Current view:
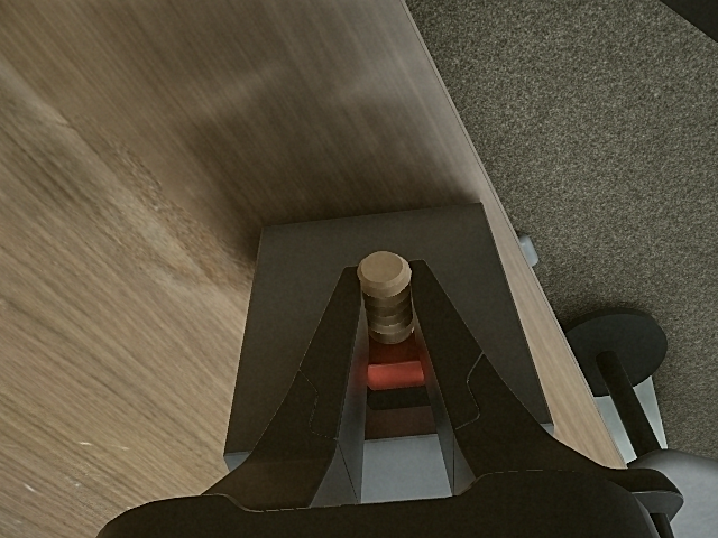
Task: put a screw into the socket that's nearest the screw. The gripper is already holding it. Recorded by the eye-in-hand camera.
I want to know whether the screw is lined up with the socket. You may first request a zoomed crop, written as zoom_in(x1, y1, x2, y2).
zoom_in(230, 170, 540, 480)
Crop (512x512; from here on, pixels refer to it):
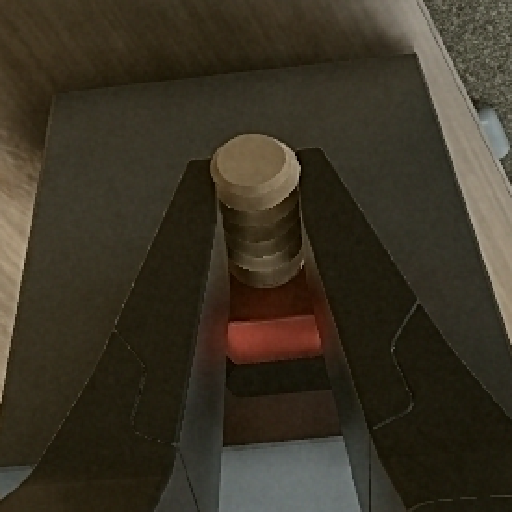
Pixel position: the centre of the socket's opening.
(279, 328)
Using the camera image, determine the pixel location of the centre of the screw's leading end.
(272, 298)
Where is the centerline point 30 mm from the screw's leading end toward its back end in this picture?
(256, 181)
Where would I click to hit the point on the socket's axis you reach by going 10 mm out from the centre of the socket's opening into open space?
(274, 285)
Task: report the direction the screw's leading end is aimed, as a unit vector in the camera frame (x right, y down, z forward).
[0.12, 0.65, 0.75]
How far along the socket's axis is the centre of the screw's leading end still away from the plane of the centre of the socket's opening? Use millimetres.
5 mm
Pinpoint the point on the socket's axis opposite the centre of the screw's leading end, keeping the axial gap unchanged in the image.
(277, 309)
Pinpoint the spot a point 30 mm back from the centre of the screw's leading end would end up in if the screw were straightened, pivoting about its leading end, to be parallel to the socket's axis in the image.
(254, 155)
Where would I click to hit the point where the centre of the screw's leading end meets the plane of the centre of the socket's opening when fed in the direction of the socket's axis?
(274, 317)
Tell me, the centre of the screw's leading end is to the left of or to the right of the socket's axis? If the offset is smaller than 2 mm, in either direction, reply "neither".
neither
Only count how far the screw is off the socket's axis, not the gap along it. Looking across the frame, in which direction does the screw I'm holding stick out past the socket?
To the left.
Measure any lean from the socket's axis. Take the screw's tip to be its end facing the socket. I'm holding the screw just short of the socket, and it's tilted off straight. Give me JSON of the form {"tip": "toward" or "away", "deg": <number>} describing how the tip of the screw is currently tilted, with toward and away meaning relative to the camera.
{"tip": "away", "deg": 10.5}
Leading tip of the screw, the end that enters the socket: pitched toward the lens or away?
Away
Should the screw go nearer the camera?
Yes
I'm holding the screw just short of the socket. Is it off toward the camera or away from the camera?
It's off away from the camera.
